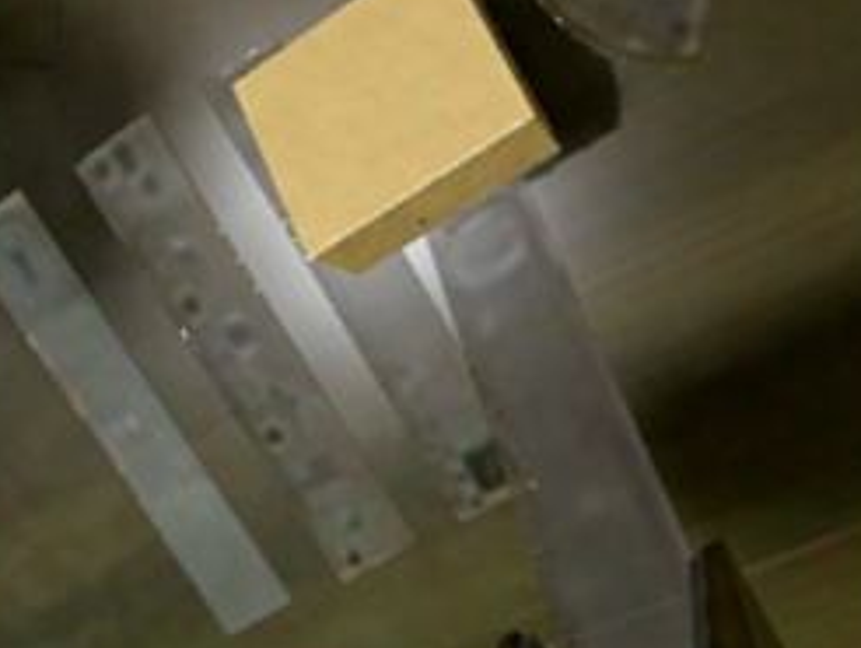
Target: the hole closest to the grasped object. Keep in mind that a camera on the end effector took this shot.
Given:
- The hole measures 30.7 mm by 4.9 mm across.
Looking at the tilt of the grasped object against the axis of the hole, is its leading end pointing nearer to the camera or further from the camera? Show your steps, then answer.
If it were straight, the grasped object would be seen about 67° from end-on
It's seen about 47° from end-on
Its tail end leans 67 - 47 = 20° nearer to the camera, so its leading end points further from the camera
So: further
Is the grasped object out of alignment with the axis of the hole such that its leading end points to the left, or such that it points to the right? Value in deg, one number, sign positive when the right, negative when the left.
4
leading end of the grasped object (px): (474, 205)
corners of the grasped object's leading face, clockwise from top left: (425, 231), (520, 175), (523, 179), (429, 235)
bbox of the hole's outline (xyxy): [416, 153, 531, 226]
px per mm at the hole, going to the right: 4.2
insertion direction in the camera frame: [-0.43, -0.85, 0.29]
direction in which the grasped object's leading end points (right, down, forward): [-0.29, -0.75, 0.59]
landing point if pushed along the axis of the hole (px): (468, 194)
